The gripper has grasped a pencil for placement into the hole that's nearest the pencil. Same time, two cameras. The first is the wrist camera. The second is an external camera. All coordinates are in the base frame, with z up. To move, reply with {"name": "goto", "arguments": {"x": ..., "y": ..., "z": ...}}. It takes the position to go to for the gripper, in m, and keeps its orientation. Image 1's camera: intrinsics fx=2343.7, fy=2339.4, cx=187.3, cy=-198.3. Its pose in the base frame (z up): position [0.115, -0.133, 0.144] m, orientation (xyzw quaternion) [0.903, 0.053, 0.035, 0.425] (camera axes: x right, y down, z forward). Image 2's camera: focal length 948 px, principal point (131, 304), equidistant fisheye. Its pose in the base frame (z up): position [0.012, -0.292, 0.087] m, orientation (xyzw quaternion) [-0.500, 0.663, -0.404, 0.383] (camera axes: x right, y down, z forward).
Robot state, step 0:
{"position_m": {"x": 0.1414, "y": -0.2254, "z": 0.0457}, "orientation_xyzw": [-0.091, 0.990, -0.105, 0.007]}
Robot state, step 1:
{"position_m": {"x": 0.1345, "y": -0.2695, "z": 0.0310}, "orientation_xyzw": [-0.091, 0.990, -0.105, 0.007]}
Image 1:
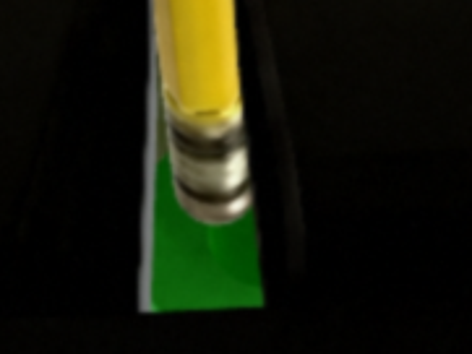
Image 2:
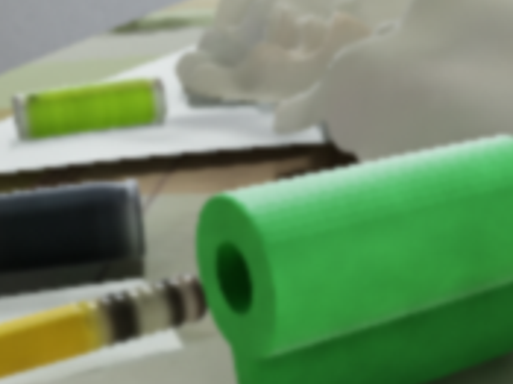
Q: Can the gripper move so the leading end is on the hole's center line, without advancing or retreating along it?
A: {"name": "goto", "arguments": {"x": 0.1393, "y": -0.2686, "z": 0.0303}}
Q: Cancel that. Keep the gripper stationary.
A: {"name": "goto", "arguments": {"x": 0.1345, "y": -0.2695, "z": 0.0310}}
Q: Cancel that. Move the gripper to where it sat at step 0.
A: {"name": "goto", "arguments": {"x": 0.1414, "y": -0.2254, "z": 0.0457}}
